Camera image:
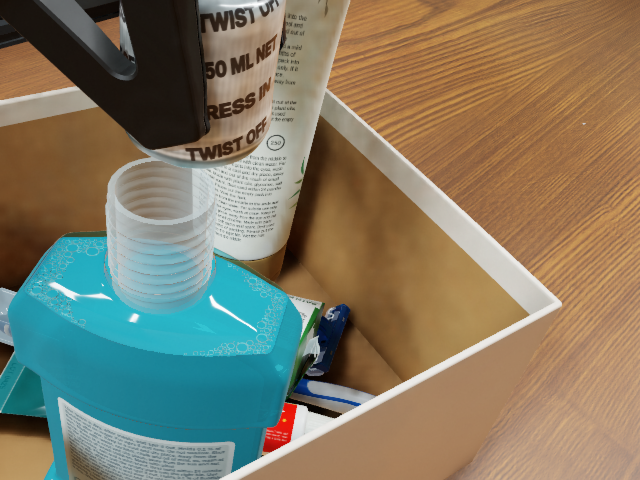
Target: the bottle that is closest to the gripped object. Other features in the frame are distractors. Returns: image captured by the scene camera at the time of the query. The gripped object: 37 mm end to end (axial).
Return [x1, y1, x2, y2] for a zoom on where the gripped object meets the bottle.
[60, 0, 400, 340]
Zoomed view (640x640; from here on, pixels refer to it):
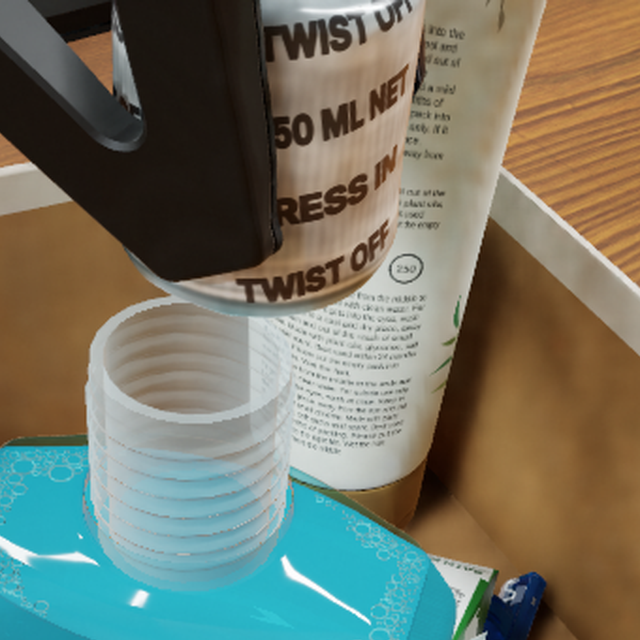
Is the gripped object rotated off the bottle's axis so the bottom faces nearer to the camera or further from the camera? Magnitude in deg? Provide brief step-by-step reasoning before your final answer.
If it were straight, the gripped object would be seen about 55° from end-on
It's seen about 54° from end-on
Its rear end leans 55 - 54 = 1° nearer to the camera, so its bottom points further from the camera
So: further, 1°
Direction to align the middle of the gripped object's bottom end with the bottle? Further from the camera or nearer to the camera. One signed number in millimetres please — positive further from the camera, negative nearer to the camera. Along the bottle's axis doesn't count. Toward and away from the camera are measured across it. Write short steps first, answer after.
Bottom at (253, 239), bottle at (192, 355)
Gap along the axis ≈ 11.3 mm
Pushed straight on, it lands at (249, 315)
Its miss has a component of 43.4 px further from the camera
Scale that way ≈ 5.21 px/mm
Offset = 43.4 / 5.21 = 8.3 mm
So: -8.3
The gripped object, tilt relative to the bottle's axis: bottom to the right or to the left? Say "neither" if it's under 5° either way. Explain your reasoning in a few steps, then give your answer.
Bottom at (253, 239)
20 mm back along its center line: (265, 88)
If it were straight, that would be at (261, 86)
The difference has a component of 3.6 px to the right
At about 9.38 px/mm, that's 3.6 / 9.38 = 0.4 mm
Its rear end leans asin(0.4 / 20) = 1° that way, so its bottom points to the left
So: neither
